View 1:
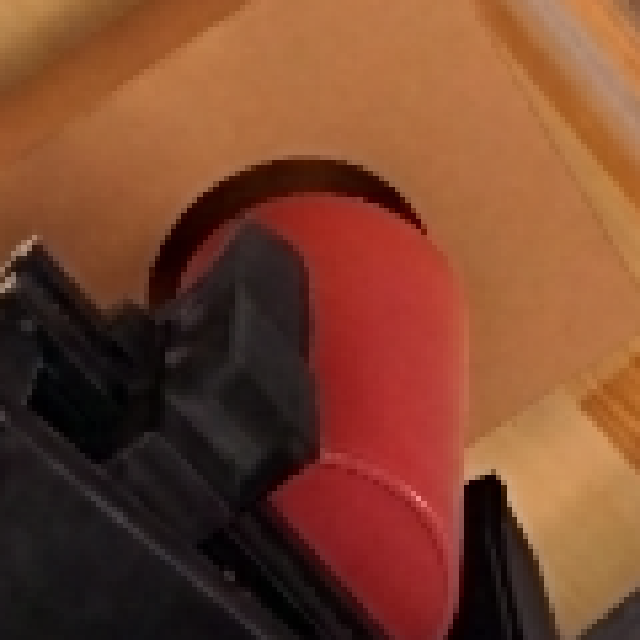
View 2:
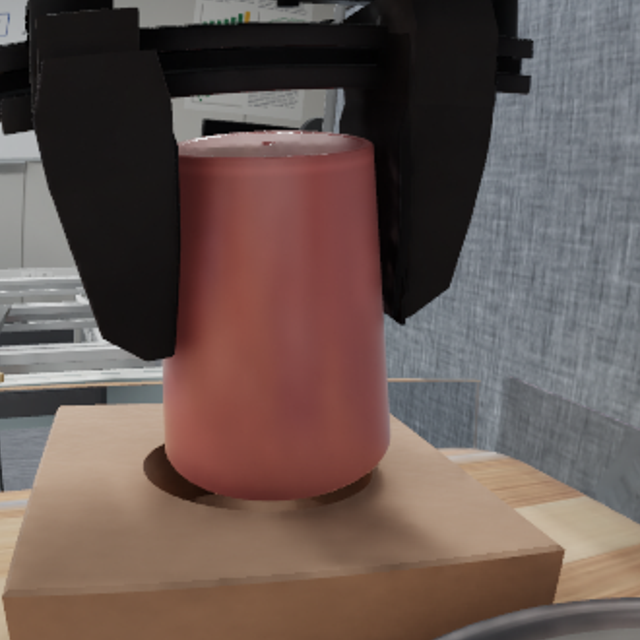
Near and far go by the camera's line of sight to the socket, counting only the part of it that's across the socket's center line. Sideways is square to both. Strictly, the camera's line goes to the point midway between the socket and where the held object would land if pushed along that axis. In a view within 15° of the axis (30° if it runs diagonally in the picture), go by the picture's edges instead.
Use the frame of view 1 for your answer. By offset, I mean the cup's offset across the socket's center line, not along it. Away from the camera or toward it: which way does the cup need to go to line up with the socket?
toward

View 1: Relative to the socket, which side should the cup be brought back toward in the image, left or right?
Left

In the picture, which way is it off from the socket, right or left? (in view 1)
right

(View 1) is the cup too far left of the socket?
no

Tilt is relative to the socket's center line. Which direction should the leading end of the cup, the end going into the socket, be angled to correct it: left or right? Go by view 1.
left

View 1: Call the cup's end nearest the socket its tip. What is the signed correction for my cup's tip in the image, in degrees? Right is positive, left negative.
-14°

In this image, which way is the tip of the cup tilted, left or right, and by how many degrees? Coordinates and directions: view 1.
Right, 14 degrees
